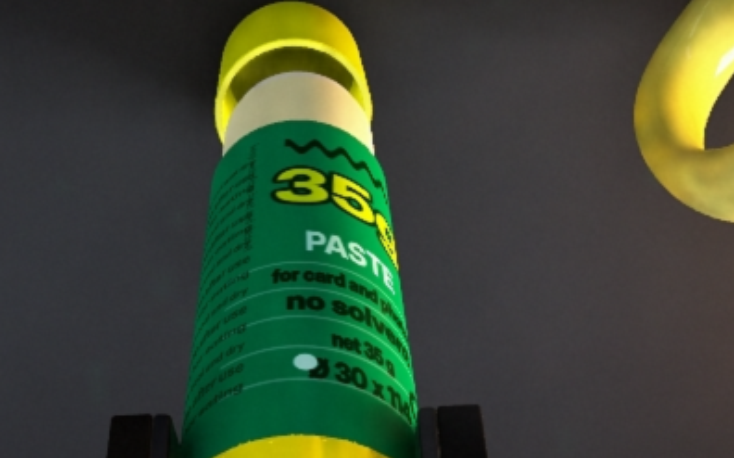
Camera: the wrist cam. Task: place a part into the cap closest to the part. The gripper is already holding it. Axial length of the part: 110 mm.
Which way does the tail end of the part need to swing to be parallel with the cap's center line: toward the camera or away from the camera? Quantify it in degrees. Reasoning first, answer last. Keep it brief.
Leading end at [297, 129]
50 mm back along its center line: [299, 292]
If it were straight, that would be at [306, 258]
The difference has a component of 35.3 px away from the camera
At about 5.95 px/mm, that's 35.3 / 5.95 = 5.9 mm
Its tail end leans asin(5.9 / 50) = 7° that way, so its leading end points toward the camera
Final answer: Toward, 7°
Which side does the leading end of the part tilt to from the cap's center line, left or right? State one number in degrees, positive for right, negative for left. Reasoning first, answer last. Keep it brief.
Leading end at [297, 129]
50 mm back along its center line: [299, 292]
If it were straight, that would be at [306, 258]
The difference has a component of 8.9 px left
At about 6.83 px/mm, that's 8.9 / 6.83 = 1.3 mm
Its tail end leans asin(1.3 / 50) = 1° that way, so its leading end points right
Final answer: 1
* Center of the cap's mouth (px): [293, 113]
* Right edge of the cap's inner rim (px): [364, 109]
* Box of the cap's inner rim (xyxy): [222, 45, 364, 178]
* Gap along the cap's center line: 8.6 mm
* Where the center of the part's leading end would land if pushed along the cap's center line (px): [296, 112]
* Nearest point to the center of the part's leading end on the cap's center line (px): [294, 130]
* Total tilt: 7°
